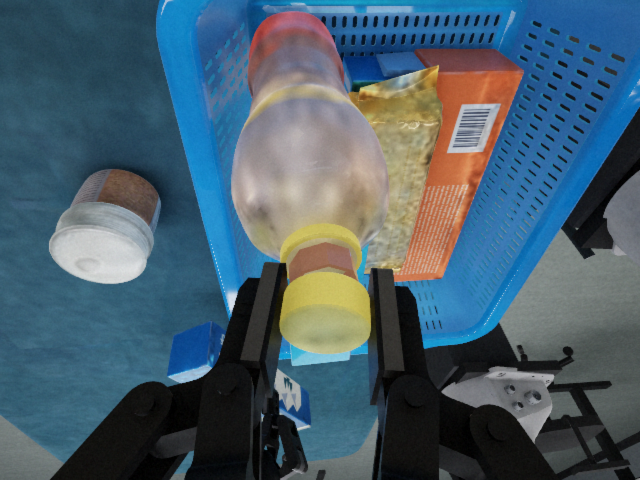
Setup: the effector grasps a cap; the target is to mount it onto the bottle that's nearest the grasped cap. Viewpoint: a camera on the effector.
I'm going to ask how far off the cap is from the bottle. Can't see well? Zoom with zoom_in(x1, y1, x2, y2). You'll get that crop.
zoom_in(240, 230, 380, 370)
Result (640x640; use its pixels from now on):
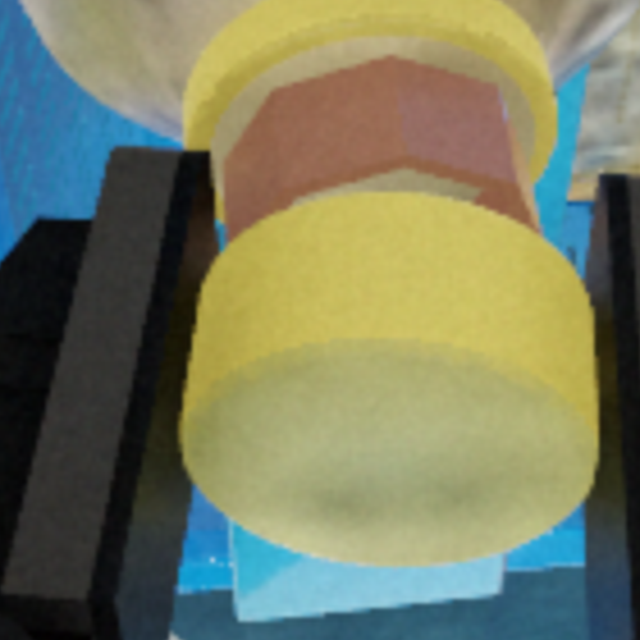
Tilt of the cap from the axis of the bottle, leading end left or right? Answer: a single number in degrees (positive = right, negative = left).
8
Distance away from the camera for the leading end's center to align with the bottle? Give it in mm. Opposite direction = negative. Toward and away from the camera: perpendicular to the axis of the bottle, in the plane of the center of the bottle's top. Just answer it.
-2.3
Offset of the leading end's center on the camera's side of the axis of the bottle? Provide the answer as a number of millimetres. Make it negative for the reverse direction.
-2.3
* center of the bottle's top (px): [388, 261]
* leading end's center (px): [395, 309]
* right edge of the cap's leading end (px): [592, 305]
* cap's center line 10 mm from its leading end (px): [390, 424]
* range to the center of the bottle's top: 13.1 cm
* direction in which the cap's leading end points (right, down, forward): [0.05, -0.70, 0.71]
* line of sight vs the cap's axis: 54°
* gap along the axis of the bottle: 2.8 mm
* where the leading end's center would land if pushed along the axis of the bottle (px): [391, 279]
